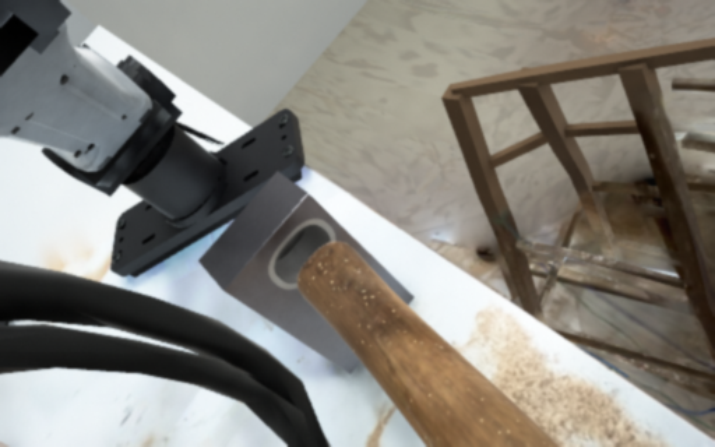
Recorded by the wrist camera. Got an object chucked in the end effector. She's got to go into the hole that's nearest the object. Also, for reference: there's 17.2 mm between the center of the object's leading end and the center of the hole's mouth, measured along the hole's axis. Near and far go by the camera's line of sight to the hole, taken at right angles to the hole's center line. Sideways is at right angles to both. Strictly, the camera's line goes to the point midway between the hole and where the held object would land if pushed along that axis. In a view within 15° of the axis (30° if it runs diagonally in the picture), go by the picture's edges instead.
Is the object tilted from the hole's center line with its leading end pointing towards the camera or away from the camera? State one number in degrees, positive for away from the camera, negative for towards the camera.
8

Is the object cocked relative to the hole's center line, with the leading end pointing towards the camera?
No

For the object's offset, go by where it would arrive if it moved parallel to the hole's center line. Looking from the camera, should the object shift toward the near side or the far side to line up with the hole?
Far side

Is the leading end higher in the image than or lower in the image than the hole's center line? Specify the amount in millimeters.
Higher, 2 mm

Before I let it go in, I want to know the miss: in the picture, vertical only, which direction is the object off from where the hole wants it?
Up

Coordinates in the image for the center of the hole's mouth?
(303, 254)

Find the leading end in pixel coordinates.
(322, 266)

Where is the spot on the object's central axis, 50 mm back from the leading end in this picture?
(373, 322)

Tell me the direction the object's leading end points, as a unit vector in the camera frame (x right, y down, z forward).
[-0.45, -0.38, 0.81]

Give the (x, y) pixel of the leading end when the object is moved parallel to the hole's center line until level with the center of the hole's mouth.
(303, 250)

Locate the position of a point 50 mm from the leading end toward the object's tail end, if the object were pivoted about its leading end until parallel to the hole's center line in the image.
(388, 323)
